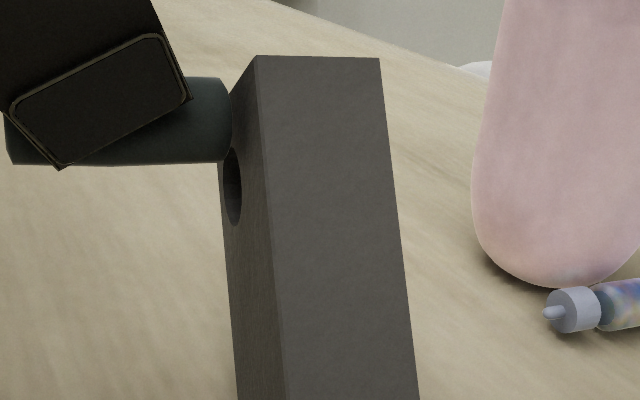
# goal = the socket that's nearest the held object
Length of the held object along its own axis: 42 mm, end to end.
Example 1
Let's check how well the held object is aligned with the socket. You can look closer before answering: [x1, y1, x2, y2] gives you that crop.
[0, 0, 390, 390]
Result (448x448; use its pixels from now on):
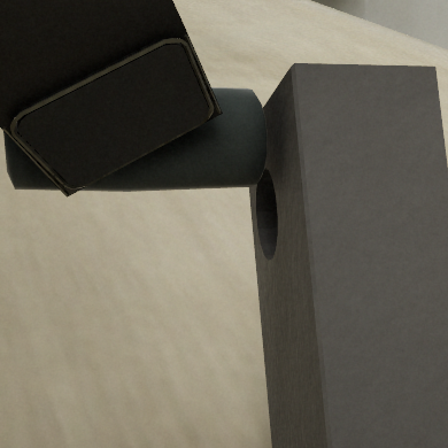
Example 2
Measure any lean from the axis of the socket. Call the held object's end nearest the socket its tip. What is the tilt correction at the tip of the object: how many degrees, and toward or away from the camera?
7° toward the camera
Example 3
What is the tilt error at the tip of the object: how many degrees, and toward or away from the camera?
7° away from the camera
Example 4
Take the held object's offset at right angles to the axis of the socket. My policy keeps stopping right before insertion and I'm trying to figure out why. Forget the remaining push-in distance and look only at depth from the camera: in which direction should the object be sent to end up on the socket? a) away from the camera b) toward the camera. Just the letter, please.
a
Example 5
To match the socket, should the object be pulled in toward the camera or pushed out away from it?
Pushed out
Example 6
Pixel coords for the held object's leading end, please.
(254, 137)
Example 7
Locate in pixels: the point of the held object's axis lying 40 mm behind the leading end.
(16, 141)
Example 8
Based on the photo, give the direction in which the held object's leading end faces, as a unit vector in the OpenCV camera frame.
[0.89, -0.08, 0.46]
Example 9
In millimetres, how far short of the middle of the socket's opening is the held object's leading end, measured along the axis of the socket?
3.6 mm
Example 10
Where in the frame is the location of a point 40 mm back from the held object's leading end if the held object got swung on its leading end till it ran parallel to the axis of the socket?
(17, 141)
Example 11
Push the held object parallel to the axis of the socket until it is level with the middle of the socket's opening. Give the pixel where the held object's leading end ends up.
(272, 137)
